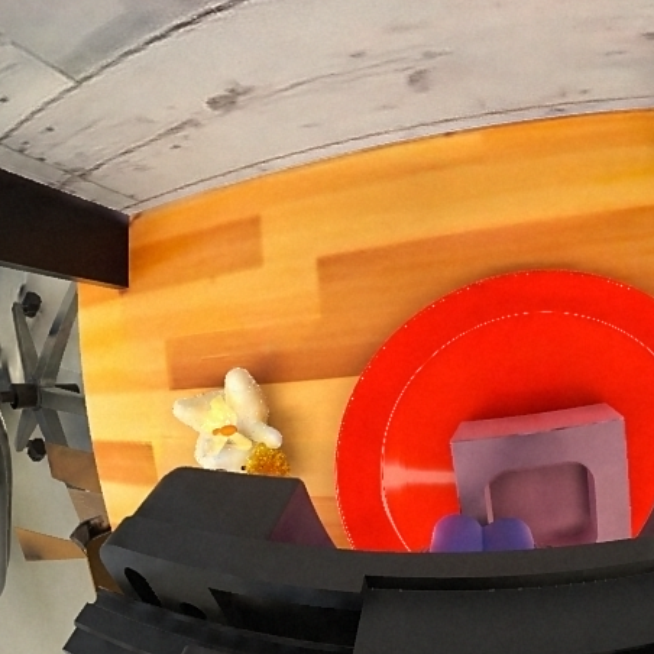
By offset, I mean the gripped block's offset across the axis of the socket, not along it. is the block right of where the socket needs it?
no

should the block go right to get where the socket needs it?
yes

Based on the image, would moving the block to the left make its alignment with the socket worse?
Yes

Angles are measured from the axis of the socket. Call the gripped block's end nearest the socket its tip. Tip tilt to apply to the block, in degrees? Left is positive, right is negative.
-5°

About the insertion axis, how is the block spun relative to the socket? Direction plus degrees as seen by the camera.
CW 13°

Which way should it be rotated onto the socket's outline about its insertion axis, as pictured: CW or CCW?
CCW

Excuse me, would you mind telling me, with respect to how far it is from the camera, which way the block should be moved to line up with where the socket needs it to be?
Nearer the camera

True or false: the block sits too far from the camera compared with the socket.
True
